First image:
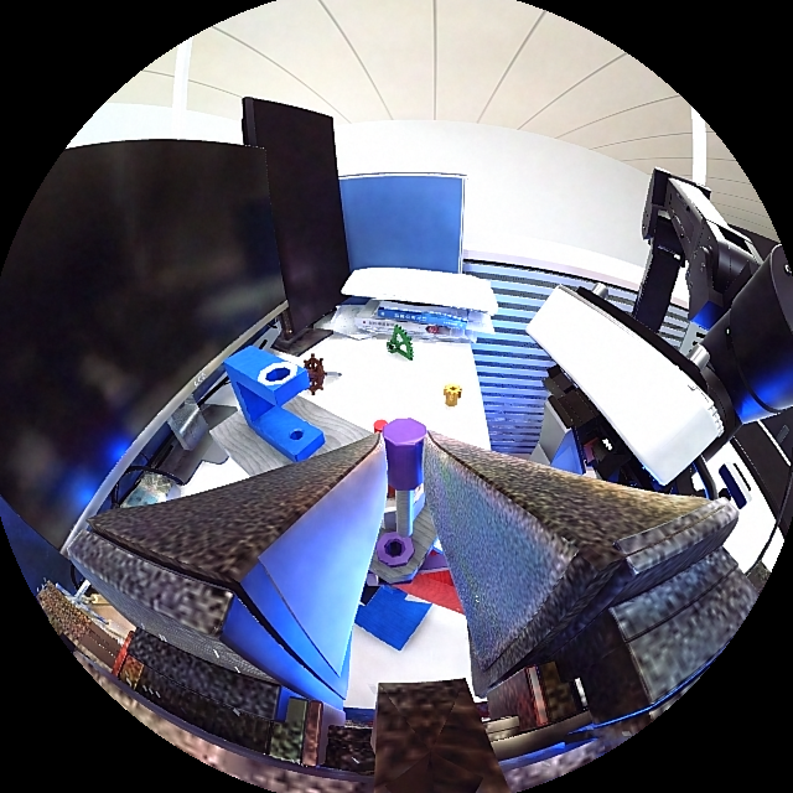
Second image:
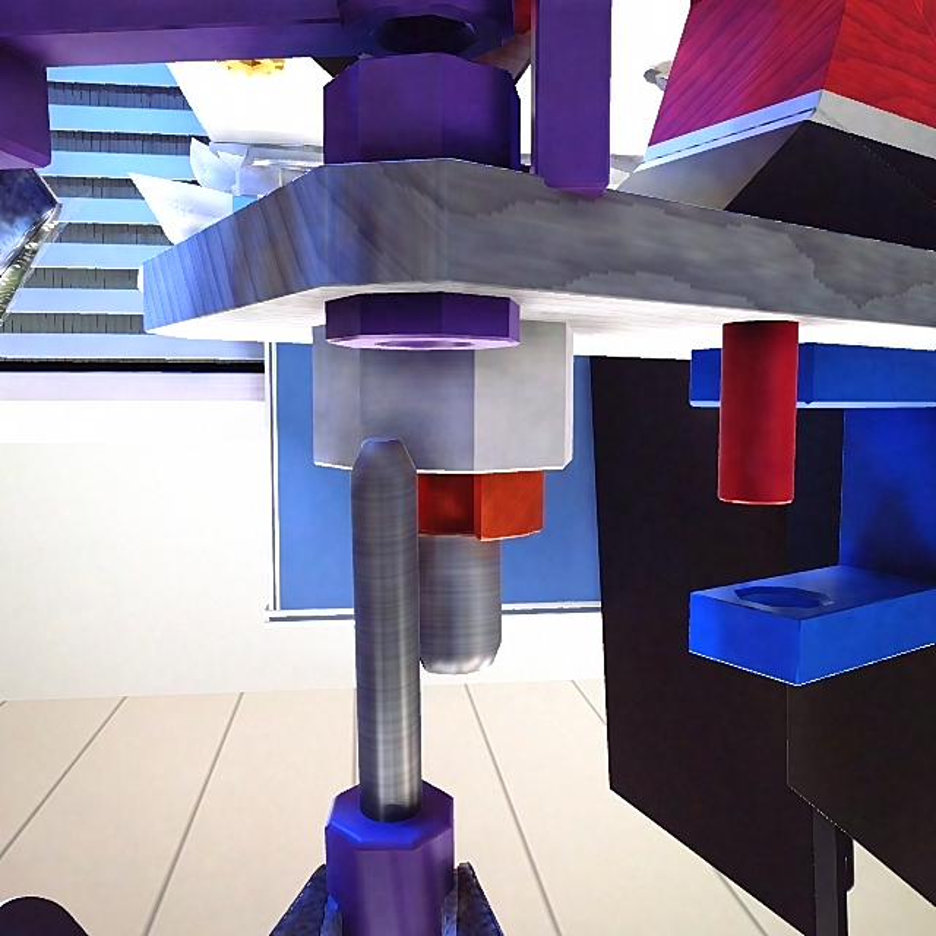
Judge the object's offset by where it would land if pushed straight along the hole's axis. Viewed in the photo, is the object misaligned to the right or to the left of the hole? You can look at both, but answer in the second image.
Left
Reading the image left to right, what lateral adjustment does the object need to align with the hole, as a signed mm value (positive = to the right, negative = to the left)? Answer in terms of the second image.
+4.3 mm
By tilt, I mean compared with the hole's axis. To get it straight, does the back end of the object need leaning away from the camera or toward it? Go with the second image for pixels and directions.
Toward the camera
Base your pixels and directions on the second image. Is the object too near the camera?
No
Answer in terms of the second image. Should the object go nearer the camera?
Yes
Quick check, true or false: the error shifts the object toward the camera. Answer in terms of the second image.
False
